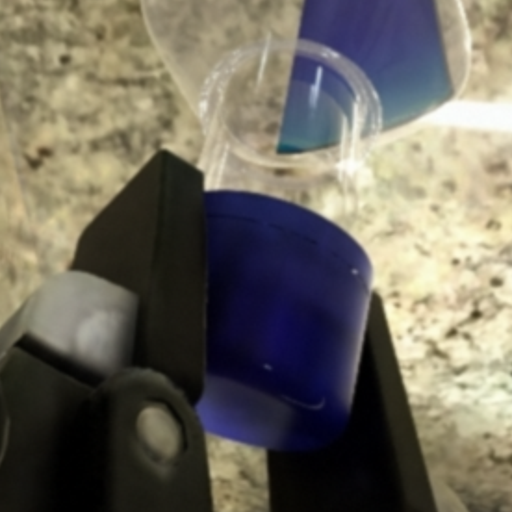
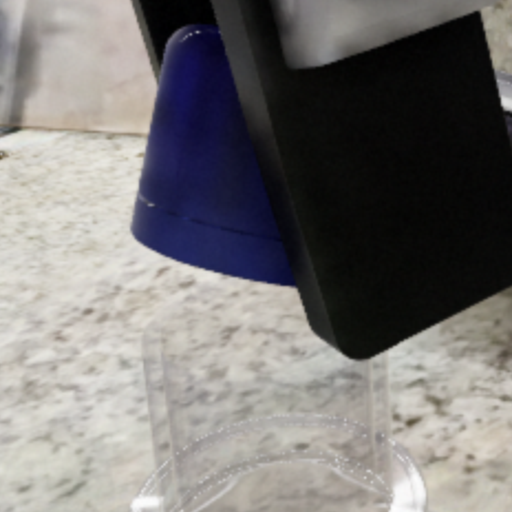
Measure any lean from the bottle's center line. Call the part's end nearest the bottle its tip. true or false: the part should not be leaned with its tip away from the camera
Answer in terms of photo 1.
false
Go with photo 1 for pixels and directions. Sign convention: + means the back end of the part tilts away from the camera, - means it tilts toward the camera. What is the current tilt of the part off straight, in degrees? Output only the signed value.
+17.0
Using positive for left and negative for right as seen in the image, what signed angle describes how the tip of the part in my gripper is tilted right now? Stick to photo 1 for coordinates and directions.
-5.3°
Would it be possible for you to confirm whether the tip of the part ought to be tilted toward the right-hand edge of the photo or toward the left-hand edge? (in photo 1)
It ought to be tilted toward the left-hand edge.
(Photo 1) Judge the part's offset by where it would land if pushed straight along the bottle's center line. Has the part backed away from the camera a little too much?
Yes
